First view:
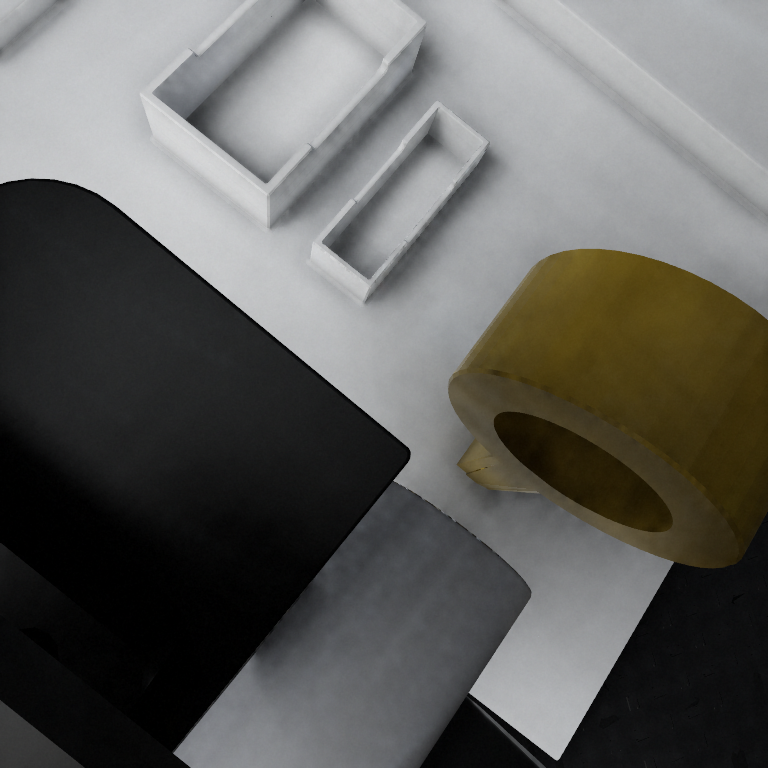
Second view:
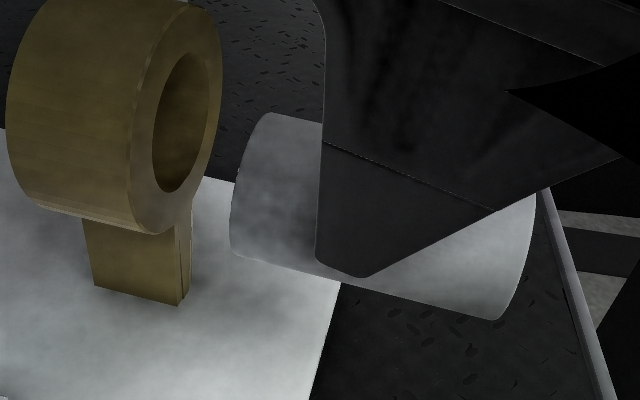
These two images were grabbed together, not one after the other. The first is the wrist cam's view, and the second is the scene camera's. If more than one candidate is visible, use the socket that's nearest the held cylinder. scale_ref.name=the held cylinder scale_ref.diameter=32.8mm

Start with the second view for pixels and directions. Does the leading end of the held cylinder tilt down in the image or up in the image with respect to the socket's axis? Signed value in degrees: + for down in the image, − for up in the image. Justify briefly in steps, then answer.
Leading end at (251, 183)
50 mm back along its center line: (471, 236)
If it were straight, that would be at (471, 234)
The difference has a component of 1.9 px down in the image
At about 4.61 px/mm, that's 1.9 / 4.61 = 0.4 mm
Its back end leans asin(0.4 / 50) = 0° that way
So: 0
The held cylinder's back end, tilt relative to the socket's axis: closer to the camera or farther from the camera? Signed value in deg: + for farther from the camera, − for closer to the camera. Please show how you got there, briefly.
If it were straight, the held cylinder would be seen about 77° from end-on
It's seen about 77° from end-on
Its back end leans 77 - 77 = 0°
So: 0
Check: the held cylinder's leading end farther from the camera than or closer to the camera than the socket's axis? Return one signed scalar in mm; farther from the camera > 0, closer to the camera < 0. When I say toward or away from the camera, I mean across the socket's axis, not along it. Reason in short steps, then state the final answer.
The second view: leading end at (251, 183), socket at (183, 123)
The first view: leading end at (452, 531), socket at (576, 472)
Let g be the gap along the axis, d the offset away from the second view's camera, and s the offset downward in the second view
s ≈ 10.1 mm
In the second view it looks 17.2 mm out along the axis: 0.94 g + 0.34 d - 0.01 s = 17.2
In the first view it looks -11.8 mm across the axis (right is positive): 0.56 d - 0.83 s = -11.8
Solving: g = 20.6 mm, d = -6.1 mm
So: -6.1
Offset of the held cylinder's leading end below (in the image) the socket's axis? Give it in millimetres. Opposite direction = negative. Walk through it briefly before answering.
Leading end at (251, 183), socket at (183, 123)
Gap along the axis ≈ 20.8 mm
Pushed straight in, it lands at (164, 163)
Its miss has a component of 42.9 px down in the image
Scale that way ≈ 4.27 px/mm
Offset = 42.9 / 4.27 = 10.0 mm
So: 10.0
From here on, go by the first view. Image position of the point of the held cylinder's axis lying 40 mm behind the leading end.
(305, 738)
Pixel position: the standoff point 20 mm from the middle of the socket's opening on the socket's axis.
(513, 569)
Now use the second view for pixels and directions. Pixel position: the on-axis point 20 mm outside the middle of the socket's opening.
(263, 141)
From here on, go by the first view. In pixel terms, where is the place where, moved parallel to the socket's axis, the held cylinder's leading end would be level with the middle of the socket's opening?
(517, 436)
